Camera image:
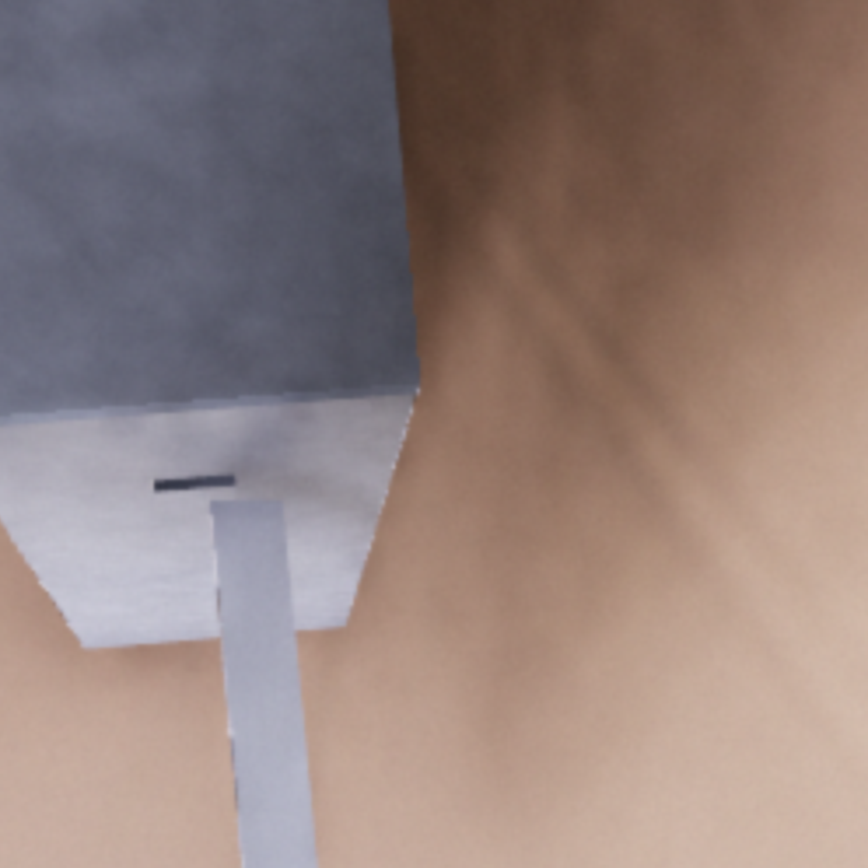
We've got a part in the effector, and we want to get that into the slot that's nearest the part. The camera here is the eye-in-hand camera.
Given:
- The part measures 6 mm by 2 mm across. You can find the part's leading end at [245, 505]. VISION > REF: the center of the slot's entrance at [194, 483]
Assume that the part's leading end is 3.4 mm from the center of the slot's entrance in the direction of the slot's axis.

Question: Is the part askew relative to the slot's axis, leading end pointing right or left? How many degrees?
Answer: right, 1 deg

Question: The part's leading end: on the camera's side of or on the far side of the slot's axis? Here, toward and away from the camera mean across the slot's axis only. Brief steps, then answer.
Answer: Leading end at [245, 505], slot at [194, 483]
Gap along the axis ≈ 3.4 mm
Pushed straight in, it lands at [241, 463]
Its miss has a component of 16.1 px towards the camera
Scale that way ≈ 3.77 px/mm
Offset = 16.1 / 3.77 = 4.3 mm
So: camera's side

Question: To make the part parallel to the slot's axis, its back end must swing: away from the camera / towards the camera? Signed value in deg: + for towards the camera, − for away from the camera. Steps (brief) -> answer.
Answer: If it were straight, the part would be seen about 74° from end-on
It's seen about 65° from end-on
Its back end leans 74 - 65 = 9° towards the camera, so its leading end points away from the camera
So: -9

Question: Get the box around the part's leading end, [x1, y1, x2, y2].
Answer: [208, 499, 282, 511]

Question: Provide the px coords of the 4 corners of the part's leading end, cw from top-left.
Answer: [210, 500], [282, 499], [279, 510], [208, 511]

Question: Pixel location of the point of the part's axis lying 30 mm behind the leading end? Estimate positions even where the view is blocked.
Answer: [278, 860]

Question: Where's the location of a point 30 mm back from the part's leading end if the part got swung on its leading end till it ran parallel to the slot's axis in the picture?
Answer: [281, 867]
